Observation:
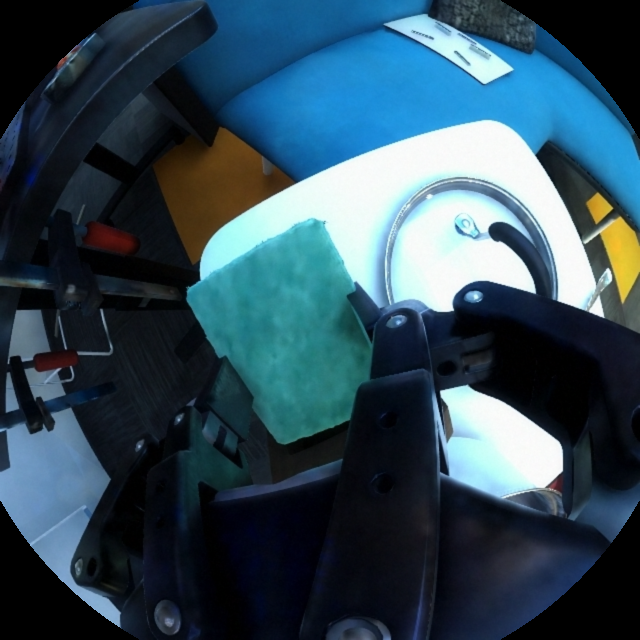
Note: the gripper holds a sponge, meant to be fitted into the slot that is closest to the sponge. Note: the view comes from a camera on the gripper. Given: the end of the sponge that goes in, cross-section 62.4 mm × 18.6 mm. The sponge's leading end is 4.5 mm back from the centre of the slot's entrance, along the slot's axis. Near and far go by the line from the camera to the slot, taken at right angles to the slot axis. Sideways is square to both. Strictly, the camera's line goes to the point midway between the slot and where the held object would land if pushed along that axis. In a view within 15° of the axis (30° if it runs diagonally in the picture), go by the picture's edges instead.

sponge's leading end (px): (339, 416)
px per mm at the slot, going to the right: 2.0
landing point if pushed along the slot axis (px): (343, 420)
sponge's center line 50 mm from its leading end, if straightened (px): (275, 350)
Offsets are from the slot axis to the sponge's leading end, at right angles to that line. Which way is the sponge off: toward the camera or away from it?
Toward the camera, 4 mm.
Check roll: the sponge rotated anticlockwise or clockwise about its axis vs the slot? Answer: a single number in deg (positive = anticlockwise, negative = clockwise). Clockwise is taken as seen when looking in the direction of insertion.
-3
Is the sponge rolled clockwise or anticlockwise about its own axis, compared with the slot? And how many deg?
clockwise, 3°
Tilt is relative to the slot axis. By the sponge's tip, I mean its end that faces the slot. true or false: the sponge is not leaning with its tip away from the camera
true
